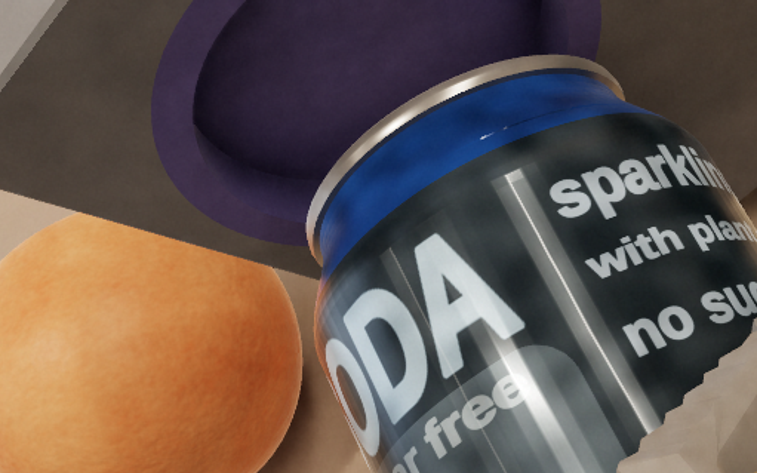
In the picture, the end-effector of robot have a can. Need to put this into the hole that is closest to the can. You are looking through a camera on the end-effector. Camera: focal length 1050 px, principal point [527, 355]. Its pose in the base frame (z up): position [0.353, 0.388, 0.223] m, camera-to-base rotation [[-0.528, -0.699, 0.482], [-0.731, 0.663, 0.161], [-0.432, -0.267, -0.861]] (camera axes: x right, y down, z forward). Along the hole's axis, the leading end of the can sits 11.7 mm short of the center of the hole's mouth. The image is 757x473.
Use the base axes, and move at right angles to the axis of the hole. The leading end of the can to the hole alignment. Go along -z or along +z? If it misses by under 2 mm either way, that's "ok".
+z

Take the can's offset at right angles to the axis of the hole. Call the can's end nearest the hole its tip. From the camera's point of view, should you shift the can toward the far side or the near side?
The near side

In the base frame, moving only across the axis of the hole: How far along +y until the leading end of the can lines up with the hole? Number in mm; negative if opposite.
2.2

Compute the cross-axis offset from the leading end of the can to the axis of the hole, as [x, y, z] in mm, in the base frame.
[0.4, 2.2, 11.8]

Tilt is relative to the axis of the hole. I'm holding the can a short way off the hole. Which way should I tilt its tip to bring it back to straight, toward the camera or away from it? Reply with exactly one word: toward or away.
away

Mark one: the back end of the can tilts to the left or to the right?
right

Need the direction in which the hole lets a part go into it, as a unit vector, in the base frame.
[0.98, -0.18, 0.00]

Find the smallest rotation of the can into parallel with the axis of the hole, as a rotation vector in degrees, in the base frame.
[2, 9, 1]

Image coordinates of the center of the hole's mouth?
[390, 94]

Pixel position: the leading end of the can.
[467, 173]

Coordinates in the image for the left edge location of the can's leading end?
[314, 253]

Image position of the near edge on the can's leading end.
[428, 85]

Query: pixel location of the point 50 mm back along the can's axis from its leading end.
[615, 449]

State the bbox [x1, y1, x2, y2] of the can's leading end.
[304, 51, 619, 271]

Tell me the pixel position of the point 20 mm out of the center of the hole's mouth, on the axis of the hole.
[436, 189]

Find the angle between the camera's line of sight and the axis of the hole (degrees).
47.9 deg

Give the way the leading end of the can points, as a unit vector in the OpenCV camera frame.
[-0.44, -0.85, 0.30]

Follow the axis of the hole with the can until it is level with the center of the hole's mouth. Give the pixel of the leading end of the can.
[440, 120]

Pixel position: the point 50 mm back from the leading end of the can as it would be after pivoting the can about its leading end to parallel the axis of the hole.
[600, 439]

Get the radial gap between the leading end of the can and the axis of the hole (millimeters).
12.0 mm
